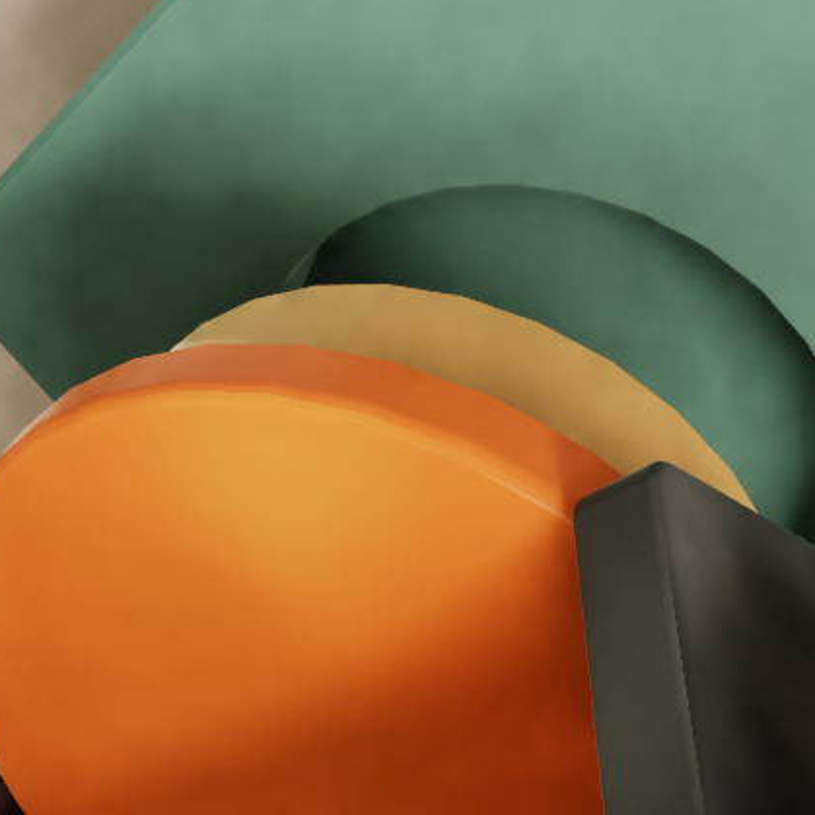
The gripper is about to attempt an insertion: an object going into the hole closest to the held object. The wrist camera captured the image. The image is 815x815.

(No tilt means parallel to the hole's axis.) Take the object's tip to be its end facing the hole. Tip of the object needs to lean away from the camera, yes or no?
Yes

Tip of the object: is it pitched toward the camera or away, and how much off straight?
Toward, 4°

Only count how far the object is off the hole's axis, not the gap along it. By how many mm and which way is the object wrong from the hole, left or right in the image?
3.4 mm left

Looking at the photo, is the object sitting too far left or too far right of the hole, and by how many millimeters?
Too far left, 3.4 mm

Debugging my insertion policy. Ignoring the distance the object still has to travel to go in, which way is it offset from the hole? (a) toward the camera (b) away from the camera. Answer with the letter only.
a

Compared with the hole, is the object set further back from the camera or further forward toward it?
Further forward

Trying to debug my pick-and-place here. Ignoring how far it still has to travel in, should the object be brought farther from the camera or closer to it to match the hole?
Farther
